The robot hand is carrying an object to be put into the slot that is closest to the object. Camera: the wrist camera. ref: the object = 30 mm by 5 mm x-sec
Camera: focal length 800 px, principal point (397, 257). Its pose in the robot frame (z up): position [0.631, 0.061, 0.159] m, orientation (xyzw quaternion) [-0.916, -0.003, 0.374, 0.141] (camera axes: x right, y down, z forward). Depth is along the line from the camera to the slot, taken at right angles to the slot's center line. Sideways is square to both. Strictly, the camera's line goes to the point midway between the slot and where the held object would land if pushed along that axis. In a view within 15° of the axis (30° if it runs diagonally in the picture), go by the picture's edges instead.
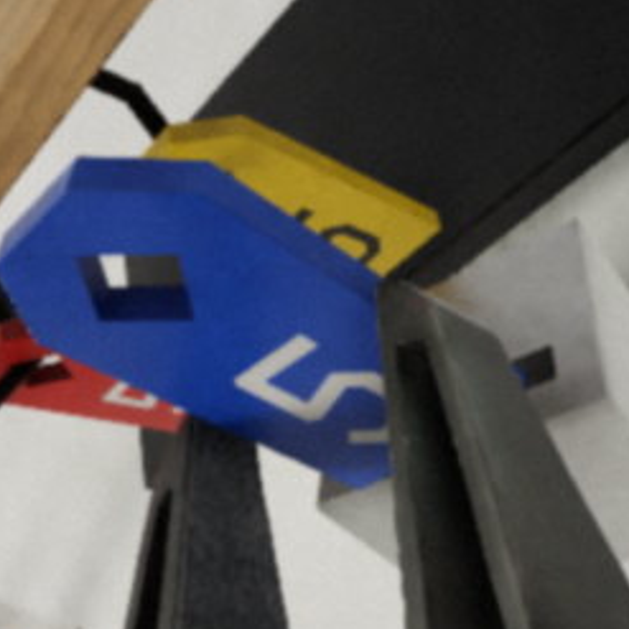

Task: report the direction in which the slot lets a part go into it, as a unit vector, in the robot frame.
[0.00, -0.40, -0.92]

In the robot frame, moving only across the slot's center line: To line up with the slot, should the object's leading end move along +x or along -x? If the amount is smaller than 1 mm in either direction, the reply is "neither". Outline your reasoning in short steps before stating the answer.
Move down in the image ≈ -5.6 mm, along [-0.50, -0.80, 0.35]
Move farther from the camera ≈ 7.7 mm, along [-0.87, 0.45, -0.20]
x: -5.6 × -0.5 + 7.7 × -0.87 = -3.9 mm
So: -x

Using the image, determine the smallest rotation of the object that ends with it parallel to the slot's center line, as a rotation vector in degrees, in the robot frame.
[-9, 4, -2]

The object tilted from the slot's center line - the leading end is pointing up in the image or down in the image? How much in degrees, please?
10° up

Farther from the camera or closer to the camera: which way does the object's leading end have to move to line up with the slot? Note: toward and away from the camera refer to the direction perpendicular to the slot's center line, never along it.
farther

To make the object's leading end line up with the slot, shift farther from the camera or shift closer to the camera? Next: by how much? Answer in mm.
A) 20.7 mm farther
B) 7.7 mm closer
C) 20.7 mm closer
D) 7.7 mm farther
D

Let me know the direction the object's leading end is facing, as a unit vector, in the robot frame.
[0.08, -0.25, -0.96]

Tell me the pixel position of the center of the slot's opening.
(459, 399)

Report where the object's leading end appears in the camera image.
(437, 434)

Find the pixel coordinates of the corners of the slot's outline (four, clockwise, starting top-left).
(375, 417), (552, 344), (556, 378), (372, 450)

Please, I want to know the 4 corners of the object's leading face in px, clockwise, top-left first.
(359, 460), (524, 370), (530, 403), (359, 492)

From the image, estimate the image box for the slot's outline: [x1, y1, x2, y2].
[372, 344, 556, 450]

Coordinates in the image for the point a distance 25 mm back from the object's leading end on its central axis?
(296, 356)

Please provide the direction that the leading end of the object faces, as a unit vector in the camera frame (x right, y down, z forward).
[0.69, 0.48, 0.54]

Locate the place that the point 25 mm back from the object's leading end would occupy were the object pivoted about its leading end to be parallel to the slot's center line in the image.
(319, 326)

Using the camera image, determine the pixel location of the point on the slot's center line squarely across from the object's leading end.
(438, 378)

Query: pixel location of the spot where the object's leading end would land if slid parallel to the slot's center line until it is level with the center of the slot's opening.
(460, 454)
